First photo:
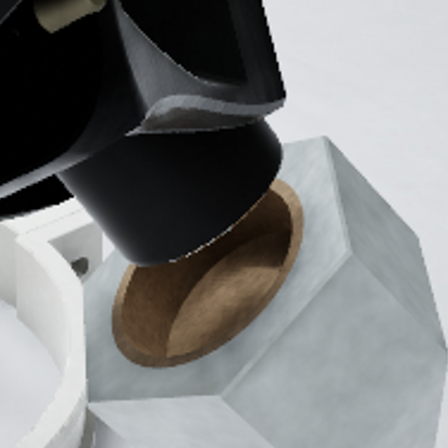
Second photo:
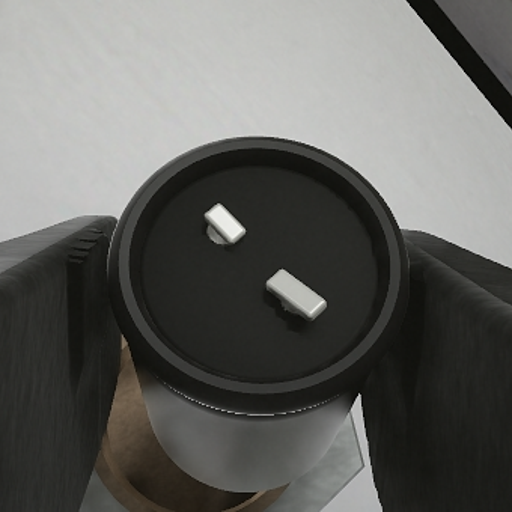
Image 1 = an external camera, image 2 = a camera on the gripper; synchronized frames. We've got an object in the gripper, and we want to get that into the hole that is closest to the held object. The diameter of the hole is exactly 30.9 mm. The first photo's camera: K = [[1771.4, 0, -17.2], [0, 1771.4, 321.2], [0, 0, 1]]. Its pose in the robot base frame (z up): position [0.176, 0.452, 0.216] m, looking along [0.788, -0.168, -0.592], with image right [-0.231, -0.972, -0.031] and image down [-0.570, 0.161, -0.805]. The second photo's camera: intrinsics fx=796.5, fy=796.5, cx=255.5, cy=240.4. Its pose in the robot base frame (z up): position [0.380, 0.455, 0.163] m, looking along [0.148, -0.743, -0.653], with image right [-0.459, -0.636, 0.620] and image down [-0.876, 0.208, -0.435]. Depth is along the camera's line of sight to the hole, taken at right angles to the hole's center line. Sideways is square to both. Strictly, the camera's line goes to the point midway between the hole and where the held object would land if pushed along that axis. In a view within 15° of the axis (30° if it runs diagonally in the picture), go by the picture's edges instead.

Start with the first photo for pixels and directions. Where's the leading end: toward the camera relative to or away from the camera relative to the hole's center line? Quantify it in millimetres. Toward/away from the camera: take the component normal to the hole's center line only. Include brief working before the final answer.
Leading end at (204, 203), hole at (204, 269)
Gap along the axis ≈ 9.8 mm
Pushed straight in, it lands at (244, 243)
Its miss has a component of 9.6 px toward the camera
Scale that way ≈ 3.87 px/mm
Offset = 9.6 / 3.87 = 2.5 mm
Answer: toward, 2.5 mm
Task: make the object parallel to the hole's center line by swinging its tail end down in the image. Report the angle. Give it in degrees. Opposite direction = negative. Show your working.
Leading end at (204, 203)
10 mm back along its center line: (164, 151)
If it were straight, that would be at (162, 161)
The difference has a component of 8.8 px up in the image
At about 7.18 px/mm, that's 8.8 / 7.18 = 1.2 mm
Its tail end leans asin(1.2 / 10) = 7° that way, so its leading end points down in the image
Answer: 7
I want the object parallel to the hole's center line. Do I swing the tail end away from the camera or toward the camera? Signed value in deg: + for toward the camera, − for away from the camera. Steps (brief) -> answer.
Leading end at (204, 203)
10 mm back along its center line: (164, 151)
If it were straight, that would be at (162, 161)
The difference has a component of 6.0 px away from the camera
At about 3.65 px/mm, that's 6.0 / 3.65 = 1.6 mm
Its tail end leans asin(1.6 / 10) = 9° that way, so its leading end points toward the camera
Answer: 9
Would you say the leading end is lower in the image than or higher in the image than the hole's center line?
higher
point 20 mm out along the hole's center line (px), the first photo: (120, 188)
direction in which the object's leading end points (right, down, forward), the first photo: [0.60, 0.71, 0.37]
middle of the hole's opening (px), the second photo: (198, 412)
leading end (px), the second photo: (245, 394)
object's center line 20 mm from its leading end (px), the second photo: (250, 346)
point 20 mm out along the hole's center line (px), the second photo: (194, 403)
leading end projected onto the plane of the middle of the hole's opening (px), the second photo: (243, 399)
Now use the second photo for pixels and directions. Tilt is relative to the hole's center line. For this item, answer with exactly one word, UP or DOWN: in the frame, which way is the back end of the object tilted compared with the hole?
UP
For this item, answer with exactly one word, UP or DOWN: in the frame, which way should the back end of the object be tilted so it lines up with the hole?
DOWN
